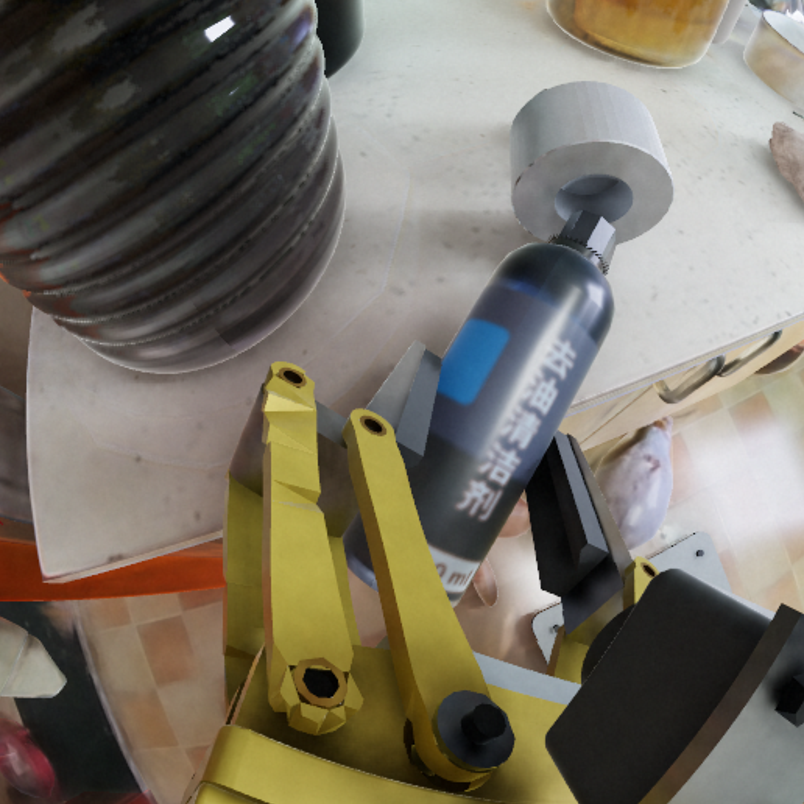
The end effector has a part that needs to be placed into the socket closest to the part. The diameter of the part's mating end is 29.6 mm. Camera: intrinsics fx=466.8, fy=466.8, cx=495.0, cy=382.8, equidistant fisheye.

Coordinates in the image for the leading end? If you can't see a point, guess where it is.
(593, 227)

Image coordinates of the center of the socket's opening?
(594, 201)

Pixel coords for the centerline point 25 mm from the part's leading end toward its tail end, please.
(566, 274)

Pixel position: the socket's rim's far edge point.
(597, 225)

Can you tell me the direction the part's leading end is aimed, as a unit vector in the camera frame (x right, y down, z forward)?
[0.49, -0.86, 0.14]

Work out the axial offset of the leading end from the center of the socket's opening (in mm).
5.8

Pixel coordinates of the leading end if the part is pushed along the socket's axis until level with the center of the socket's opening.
(591, 216)

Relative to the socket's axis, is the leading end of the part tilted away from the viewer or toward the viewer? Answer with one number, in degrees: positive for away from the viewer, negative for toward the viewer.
-1.4

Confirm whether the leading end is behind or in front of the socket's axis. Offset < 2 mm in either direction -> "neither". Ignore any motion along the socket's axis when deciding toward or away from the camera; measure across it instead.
behind

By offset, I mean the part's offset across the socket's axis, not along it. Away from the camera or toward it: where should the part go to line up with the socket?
Toward it

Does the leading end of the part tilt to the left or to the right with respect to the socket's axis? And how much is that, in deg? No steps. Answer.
31.7° right

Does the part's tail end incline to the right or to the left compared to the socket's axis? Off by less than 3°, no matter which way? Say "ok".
left

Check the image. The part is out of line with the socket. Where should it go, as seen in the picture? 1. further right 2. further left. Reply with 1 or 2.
1

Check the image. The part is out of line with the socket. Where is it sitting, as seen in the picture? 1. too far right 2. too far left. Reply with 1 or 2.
2
